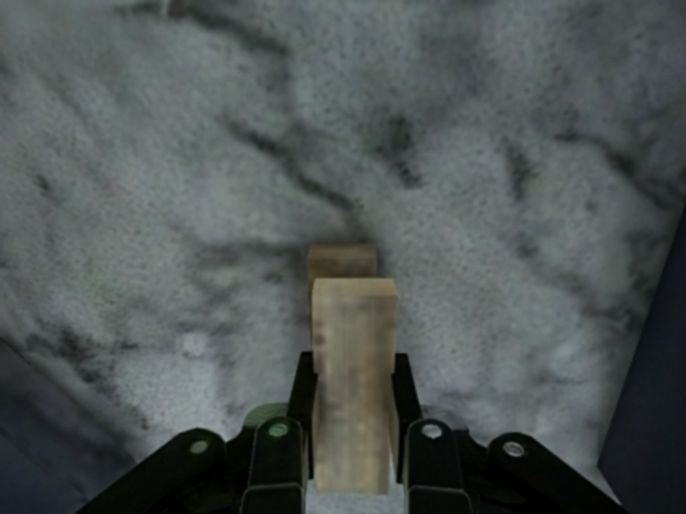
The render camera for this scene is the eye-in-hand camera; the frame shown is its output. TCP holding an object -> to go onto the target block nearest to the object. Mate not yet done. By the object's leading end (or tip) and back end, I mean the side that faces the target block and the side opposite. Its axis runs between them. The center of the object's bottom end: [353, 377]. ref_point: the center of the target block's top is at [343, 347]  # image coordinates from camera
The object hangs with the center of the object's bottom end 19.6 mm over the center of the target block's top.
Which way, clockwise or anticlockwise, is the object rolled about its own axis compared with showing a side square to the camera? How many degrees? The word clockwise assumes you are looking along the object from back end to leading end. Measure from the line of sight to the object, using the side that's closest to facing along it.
1.2° clockwise
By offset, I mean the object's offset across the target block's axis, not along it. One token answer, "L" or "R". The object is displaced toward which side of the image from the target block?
R
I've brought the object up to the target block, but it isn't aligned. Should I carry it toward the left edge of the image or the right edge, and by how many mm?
The left edge, 3.6 mm
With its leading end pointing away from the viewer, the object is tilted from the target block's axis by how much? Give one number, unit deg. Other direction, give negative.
3.8
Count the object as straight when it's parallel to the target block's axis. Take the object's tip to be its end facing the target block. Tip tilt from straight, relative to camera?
3.8° away from the camera.
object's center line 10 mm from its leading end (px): [353, 395]
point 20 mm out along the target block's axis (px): [342, 379]
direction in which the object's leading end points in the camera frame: [0.01, -0.32, 0.95]
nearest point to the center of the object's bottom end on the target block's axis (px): [342, 378]
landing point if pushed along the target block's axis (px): [352, 345]
